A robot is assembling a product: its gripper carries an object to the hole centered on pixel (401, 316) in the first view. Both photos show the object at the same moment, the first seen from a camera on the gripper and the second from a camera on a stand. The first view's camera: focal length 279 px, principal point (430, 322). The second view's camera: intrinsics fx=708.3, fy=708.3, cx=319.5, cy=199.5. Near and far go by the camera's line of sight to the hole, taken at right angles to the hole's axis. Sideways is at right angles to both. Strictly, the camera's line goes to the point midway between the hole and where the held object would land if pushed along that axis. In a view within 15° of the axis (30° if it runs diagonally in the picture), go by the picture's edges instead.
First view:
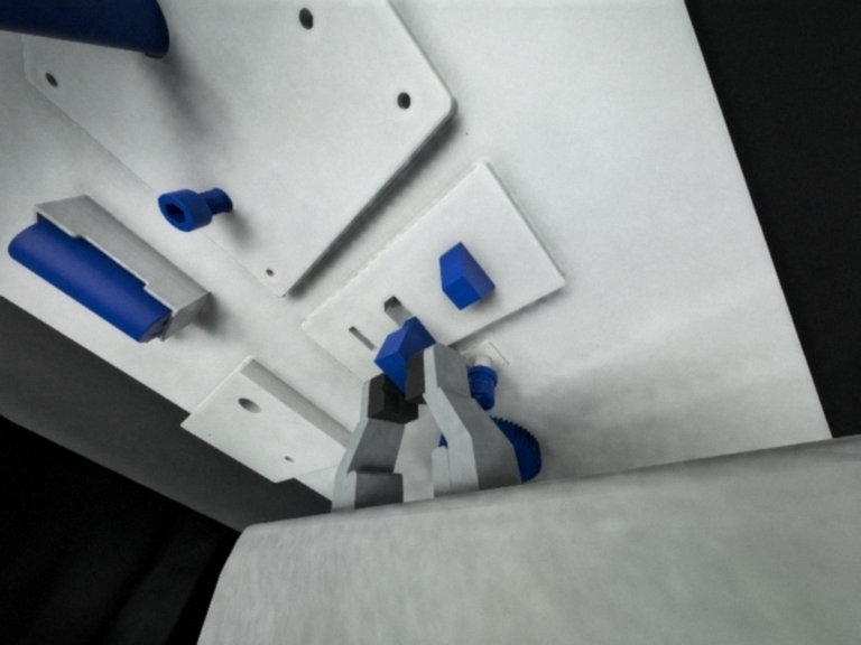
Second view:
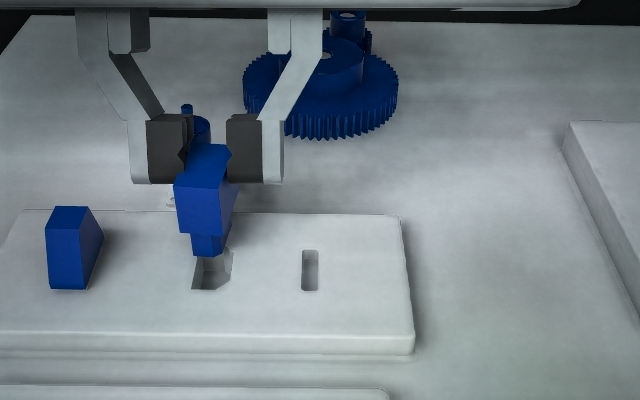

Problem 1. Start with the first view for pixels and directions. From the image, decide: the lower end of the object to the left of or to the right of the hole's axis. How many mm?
10.3 mm right
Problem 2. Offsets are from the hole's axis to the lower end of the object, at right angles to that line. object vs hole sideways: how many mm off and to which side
10.3 mm, right
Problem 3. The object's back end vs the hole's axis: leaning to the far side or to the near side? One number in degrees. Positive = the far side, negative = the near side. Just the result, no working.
-1
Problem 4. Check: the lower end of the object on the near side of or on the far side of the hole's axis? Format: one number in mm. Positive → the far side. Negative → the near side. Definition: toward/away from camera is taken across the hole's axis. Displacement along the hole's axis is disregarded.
3.8
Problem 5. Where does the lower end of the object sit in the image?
(419, 332)
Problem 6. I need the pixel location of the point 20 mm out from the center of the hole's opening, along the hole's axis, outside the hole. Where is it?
(385, 345)
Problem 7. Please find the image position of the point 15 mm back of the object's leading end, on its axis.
(410, 355)
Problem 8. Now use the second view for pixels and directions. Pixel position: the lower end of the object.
(213, 238)
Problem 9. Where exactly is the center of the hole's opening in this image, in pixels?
(212, 264)
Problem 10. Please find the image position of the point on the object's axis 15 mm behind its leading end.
(209, 197)
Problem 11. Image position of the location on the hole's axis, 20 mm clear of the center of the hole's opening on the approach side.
(206, 209)
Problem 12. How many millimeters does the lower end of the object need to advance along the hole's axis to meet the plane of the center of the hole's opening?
0.4 mm
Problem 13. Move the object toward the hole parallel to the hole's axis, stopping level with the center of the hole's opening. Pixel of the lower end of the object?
(213, 239)
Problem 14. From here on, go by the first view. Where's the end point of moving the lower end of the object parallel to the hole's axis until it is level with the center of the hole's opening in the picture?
(419, 332)
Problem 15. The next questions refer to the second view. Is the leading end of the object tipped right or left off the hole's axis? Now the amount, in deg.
1° right
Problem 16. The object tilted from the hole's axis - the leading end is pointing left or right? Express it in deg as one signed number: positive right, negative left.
1
